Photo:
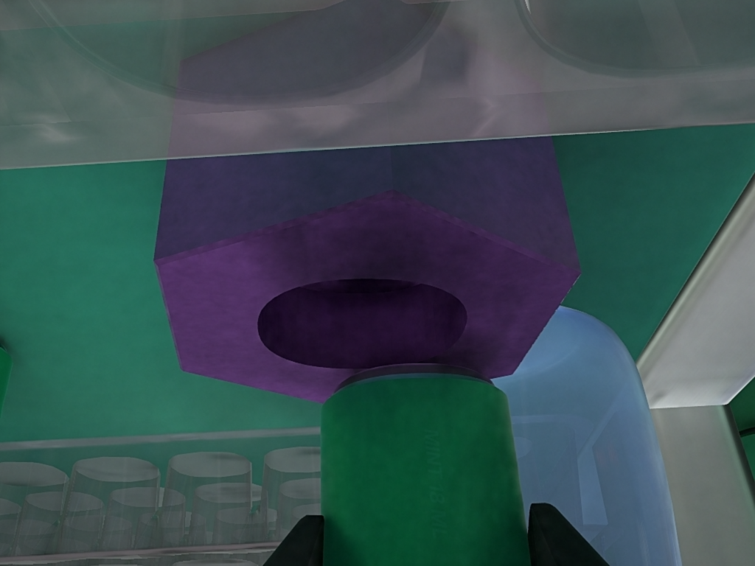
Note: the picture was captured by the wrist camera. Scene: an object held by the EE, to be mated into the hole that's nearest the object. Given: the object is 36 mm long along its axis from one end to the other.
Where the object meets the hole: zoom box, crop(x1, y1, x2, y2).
crop(120, 96, 590, 566)
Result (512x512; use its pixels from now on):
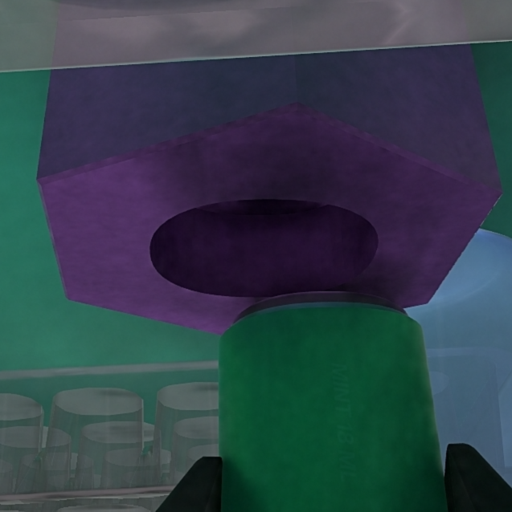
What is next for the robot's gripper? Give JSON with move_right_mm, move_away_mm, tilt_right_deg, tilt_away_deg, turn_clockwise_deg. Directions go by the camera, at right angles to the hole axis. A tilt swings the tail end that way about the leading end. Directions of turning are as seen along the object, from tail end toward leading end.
{"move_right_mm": -7.3, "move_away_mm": -15.2, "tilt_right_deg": 0, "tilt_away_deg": 0, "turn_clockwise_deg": 0}
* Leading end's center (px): [317, 317]
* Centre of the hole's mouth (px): [264, 253]
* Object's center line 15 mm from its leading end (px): [325, 414]
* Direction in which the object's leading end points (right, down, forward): [-0.04, -0.86, 0.51]
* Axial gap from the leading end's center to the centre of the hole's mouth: 3.6 mm
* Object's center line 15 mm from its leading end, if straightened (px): [325, 413]
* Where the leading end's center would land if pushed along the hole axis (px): [316, 296]
